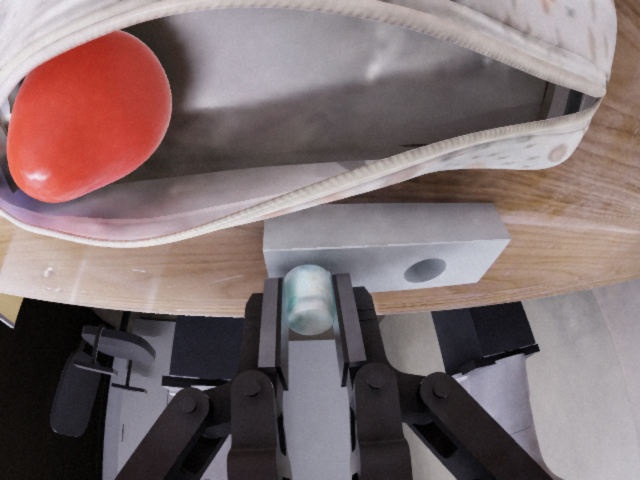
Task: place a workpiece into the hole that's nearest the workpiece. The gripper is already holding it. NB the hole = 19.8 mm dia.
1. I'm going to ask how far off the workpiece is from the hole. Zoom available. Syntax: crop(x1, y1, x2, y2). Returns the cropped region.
crop(240, 220, 380, 360)
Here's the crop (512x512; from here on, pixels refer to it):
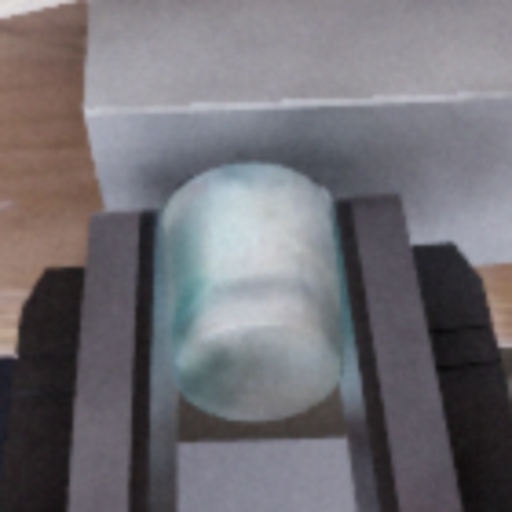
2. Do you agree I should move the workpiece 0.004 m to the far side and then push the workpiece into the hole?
No. Tilt the workpiece's rear end 14° to the far side, pivoting on its leading end. Then make that move, and guide it straight in.
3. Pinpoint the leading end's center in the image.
(248, 226)
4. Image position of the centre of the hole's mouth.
(244, 214)
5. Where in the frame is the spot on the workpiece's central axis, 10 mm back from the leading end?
(253, 297)
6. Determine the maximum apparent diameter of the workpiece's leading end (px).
173 px
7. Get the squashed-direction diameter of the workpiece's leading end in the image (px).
120 px
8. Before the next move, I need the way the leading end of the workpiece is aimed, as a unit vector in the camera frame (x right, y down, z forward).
[-0.08, -0.61, 0.79]
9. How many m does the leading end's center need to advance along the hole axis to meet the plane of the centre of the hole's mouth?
0.004 m
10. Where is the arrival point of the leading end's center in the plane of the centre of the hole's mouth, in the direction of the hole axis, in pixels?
(246, 193)
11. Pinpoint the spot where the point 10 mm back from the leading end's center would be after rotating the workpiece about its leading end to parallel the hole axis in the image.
(253, 310)
